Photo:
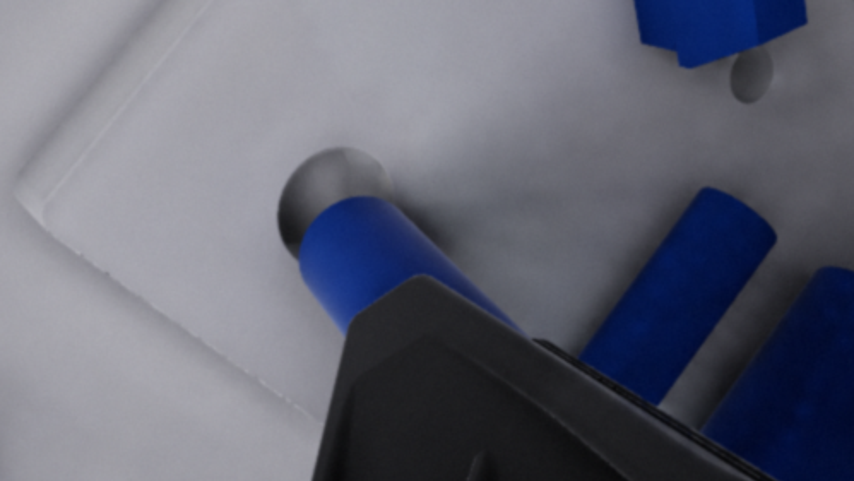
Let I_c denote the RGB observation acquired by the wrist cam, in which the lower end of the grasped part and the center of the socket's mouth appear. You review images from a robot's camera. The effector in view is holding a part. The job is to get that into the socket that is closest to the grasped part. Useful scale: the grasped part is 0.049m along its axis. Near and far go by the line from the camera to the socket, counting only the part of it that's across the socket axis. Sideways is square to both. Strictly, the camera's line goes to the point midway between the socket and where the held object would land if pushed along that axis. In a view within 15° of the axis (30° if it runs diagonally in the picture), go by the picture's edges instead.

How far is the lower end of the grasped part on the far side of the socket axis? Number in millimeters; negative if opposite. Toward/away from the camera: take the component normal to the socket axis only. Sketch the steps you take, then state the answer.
Leading end at (355, 250), socket at (337, 209)
Gap along the axis ≈ 3.7 mm
Pushed straight in, it lands at (343, 243)
Its miss has a component of 22.2 px further from the camera
Scale that way ≈ 6.45 px/mm
Offset = 22.2 / 6.45 = 3.4 mm
=> +3.4
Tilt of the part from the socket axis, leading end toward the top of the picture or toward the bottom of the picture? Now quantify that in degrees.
up, 8°
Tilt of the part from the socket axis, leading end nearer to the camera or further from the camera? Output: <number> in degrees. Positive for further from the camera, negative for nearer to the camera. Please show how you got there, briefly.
Leading end at (355, 250)
10 mm back along its center line: (381, 281)
If it were straight, that would be at (391, 273)
The difference has a component of 3.3 px nearer to the camera
At about 6.64 px/mm, that's 3.3 / 6.64 = 0.5 mm
Its back end leans asin(0.5 / 10) = 3° that way, so its leading end points further from the camera
=> +3
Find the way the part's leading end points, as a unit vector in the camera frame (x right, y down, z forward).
[-0.39, -0.35, 0.85]
